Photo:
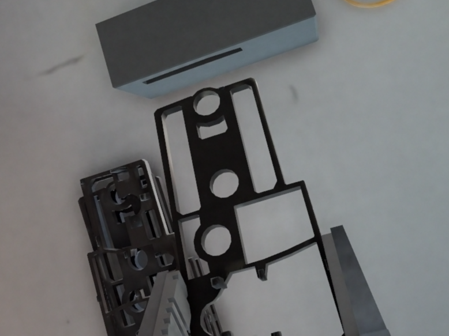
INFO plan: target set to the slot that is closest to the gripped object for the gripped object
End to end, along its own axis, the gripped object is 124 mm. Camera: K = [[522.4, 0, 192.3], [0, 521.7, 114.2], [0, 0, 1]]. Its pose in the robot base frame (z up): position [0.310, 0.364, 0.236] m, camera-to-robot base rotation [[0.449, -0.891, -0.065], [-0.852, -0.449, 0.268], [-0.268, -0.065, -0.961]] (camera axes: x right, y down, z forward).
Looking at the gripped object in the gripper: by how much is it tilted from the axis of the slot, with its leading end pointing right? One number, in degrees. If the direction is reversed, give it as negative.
3.7

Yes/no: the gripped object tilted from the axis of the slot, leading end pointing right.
yes

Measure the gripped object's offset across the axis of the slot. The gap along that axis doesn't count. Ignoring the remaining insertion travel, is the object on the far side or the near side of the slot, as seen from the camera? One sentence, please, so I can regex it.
It is on the near side.

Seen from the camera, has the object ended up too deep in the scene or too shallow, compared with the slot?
Too shallow

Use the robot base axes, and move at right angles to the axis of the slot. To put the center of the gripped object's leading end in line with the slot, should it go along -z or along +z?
-z

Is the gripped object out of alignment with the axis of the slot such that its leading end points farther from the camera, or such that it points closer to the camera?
farther

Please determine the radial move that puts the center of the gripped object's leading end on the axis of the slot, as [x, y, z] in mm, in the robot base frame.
[-3.7, 3.7, -18.1]

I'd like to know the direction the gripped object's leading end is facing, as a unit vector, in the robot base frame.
[0.65, 0.67, -0.37]
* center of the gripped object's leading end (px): (202, 91)
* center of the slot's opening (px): (191, 66)
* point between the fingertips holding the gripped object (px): (252, 267)
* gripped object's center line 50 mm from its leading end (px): (232, 222)
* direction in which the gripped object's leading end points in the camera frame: [-0.18, -0.85, 0.49]
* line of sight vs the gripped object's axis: 58.1°
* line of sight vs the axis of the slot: 76.7°
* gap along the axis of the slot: 14.5 mm
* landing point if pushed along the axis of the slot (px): (191, 53)
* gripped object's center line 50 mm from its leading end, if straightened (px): (243, 226)
